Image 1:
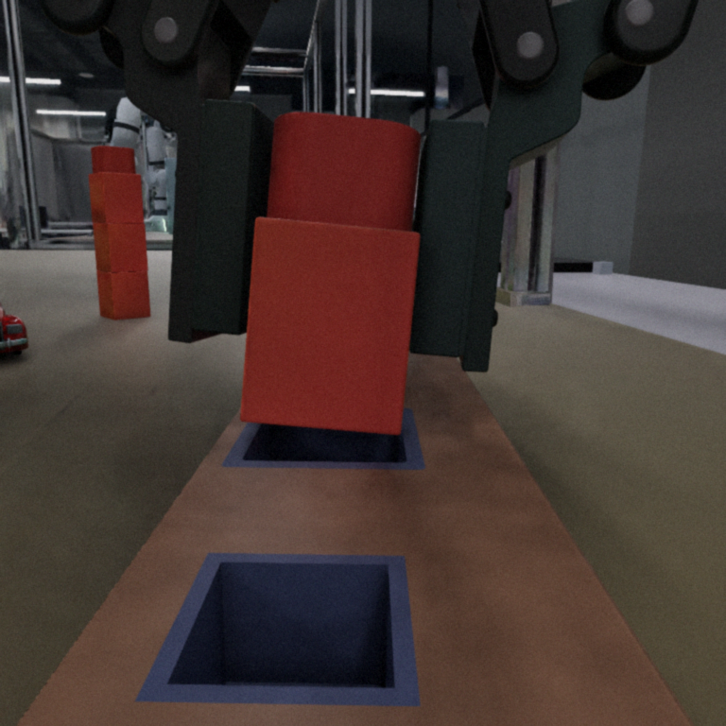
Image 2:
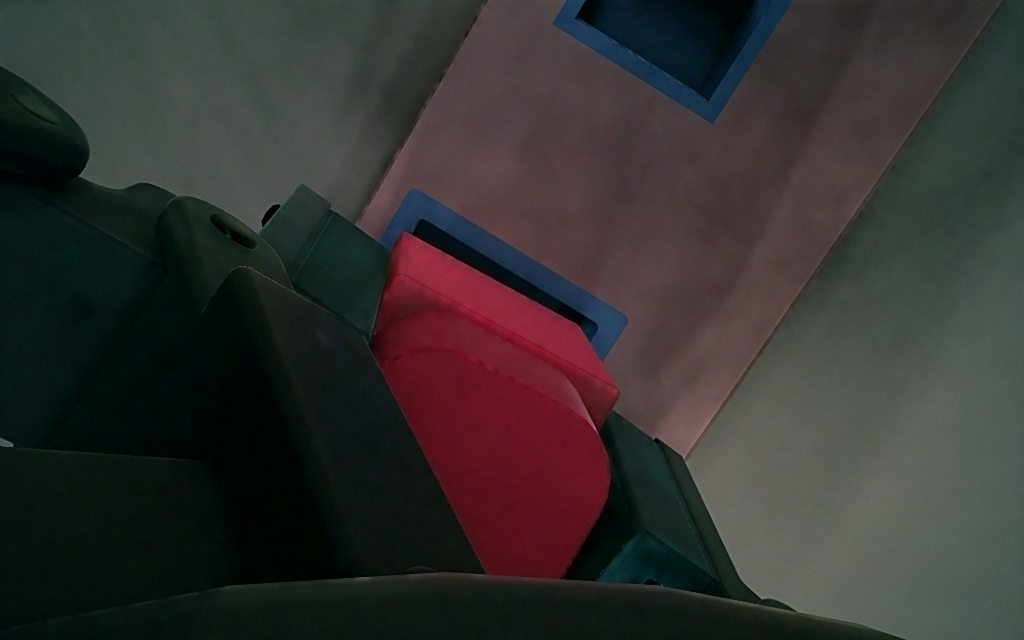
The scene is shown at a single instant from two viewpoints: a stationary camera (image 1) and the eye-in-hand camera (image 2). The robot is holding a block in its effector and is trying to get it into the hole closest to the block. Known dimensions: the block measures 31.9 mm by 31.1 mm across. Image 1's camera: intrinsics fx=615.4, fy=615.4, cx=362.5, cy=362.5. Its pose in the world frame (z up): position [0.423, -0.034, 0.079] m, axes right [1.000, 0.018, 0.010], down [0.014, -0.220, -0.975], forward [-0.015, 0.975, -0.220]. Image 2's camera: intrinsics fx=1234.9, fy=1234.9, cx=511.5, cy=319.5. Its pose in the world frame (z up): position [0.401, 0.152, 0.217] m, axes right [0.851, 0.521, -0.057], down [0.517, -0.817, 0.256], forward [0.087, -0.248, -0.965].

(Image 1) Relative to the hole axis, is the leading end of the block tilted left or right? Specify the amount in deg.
left, 5°

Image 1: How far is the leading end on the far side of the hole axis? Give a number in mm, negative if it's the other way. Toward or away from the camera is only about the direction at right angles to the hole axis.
-1

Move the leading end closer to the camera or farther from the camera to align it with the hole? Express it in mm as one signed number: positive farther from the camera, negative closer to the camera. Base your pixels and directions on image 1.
1

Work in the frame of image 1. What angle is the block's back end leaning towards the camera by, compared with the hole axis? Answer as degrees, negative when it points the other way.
-7

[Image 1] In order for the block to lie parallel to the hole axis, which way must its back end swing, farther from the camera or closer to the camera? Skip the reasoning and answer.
closer

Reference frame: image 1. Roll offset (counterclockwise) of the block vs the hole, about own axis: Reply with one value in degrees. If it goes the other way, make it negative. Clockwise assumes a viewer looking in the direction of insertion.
2

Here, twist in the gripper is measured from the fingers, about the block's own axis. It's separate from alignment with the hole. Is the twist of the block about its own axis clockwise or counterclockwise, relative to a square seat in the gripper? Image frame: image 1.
counterclockwise
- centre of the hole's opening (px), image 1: (329, 433)
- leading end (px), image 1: (323, 413)
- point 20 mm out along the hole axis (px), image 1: (329, 344)
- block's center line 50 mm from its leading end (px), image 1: (344, 178)
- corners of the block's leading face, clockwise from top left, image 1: (262, 395), (389, 406), (401, 435), (239, 421)
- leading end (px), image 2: (442, 370)
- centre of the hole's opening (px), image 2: (456, 359)
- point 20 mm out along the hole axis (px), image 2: (441, 400)
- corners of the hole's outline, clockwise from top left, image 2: (419, 216), (600, 325), (490, 494), (315, 392)
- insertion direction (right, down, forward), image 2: [0.06, -0.26, 0.96]
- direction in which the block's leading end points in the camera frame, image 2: [-0.07, -0.20, 0.98]
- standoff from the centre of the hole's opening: 5 mm
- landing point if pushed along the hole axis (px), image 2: (446, 360)
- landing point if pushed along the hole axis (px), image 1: (323, 434)
